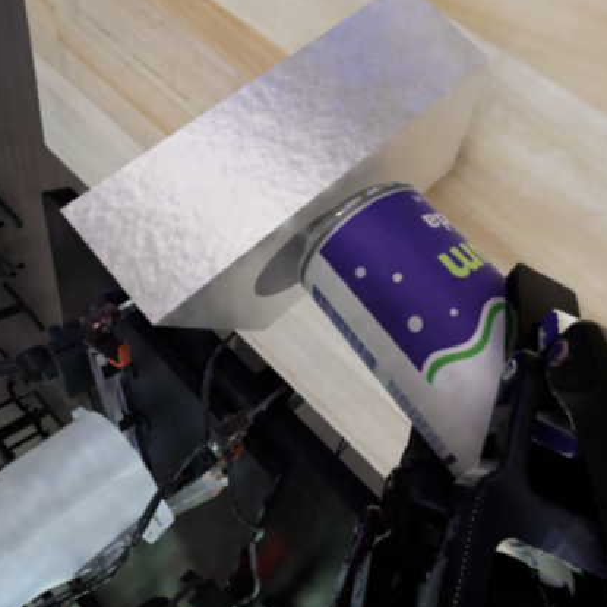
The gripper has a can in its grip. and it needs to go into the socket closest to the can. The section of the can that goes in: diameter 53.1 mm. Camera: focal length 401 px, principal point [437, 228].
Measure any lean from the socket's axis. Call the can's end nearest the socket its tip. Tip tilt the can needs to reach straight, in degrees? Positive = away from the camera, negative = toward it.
-11°
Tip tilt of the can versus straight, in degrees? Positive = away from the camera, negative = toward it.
+11°
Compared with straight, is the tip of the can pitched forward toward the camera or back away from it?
The tip is pitched back away from the camera.
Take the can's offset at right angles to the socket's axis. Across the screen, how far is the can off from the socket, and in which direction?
15 mm to the right
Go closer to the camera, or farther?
Farther.
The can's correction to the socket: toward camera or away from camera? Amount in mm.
Away from camera, 9 mm.
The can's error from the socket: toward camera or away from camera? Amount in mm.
Toward camera, 9 mm.
